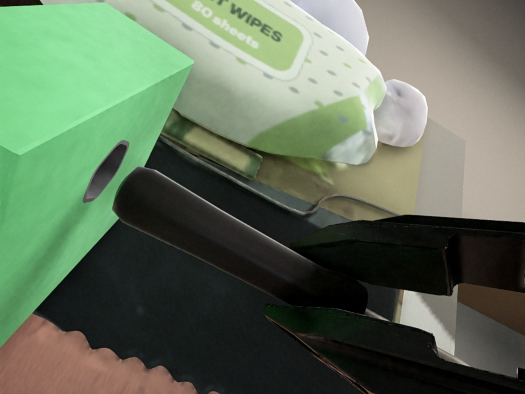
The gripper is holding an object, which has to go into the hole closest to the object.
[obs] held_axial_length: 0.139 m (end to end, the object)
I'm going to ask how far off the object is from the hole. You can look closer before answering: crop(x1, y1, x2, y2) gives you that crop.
crop(50, 20, 360, 330)
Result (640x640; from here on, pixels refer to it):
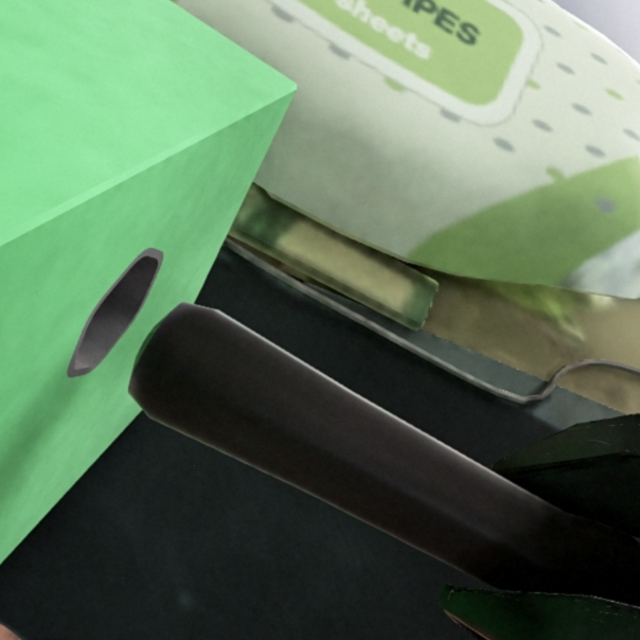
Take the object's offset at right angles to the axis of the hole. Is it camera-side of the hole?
Yes.
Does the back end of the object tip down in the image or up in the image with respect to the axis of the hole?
Up
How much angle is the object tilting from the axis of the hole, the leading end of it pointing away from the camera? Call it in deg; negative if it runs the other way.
1
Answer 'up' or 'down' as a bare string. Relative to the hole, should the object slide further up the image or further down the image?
up
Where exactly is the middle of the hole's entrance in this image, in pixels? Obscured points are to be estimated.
(117, 312)
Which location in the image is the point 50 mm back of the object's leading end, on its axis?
(436, 498)
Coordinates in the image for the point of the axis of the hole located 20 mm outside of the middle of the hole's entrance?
(234, 380)
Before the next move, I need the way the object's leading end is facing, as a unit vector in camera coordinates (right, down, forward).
[-0.86, -0.49, -0.13]
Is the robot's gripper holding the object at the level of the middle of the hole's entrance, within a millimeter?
No
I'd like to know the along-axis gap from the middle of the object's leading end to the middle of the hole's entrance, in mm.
6.6 mm
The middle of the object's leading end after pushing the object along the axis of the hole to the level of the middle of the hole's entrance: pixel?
(109, 320)
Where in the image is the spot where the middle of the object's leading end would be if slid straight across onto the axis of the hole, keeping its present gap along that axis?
(156, 335)
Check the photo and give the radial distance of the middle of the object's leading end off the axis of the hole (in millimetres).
2.2 mm
